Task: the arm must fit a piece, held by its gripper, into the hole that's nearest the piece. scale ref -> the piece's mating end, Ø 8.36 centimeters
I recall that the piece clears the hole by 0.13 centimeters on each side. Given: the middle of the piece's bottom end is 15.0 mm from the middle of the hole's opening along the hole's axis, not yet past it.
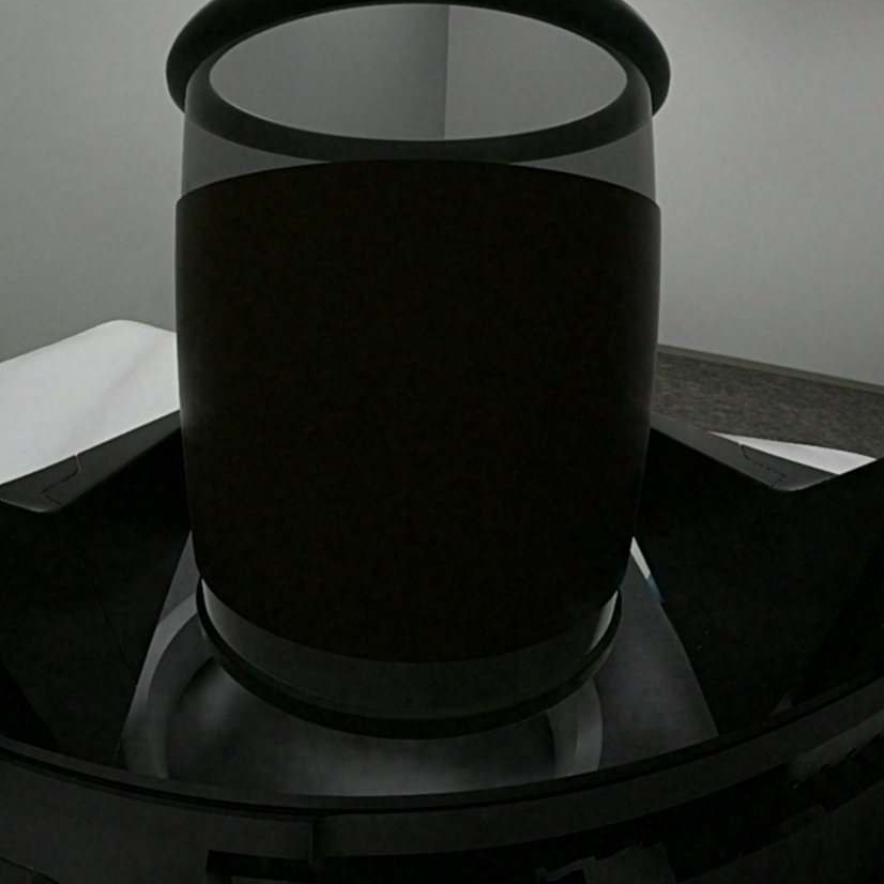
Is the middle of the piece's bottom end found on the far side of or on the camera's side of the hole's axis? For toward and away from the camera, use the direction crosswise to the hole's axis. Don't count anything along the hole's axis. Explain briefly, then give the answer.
Bottom at [409, 594], hole at [363, 692]
Gap along the axis ≈ 15.0 mm
Pushed straight in, it lands at [404, 641]
Its miss has a component of 54.0 px away from the camera
Scale that way ≈ 3.57 px/mm
Offset = 54.0 / 3.57 = 15.1 mm
Answer: Far side

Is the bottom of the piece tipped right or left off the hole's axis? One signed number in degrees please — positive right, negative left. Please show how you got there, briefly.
Bottom at [409, 594]
50 mm back along its center line: [416, 348]
If it were straight, that would be at [429, 363]
The difference has a component of 12.1 px left
At about 5.9 px/mm, that's 12.1 / 5.9 = 2.1 mm
Its tail end leans asin(2.1 / 50) = 2° that way, so its bottom points right
Answer: 2

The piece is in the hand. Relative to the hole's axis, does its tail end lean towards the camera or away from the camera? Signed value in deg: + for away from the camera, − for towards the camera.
13

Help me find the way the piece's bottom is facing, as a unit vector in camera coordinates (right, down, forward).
[-0.01, 1.00, 0.07]

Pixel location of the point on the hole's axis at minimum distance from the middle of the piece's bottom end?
[365, 647]
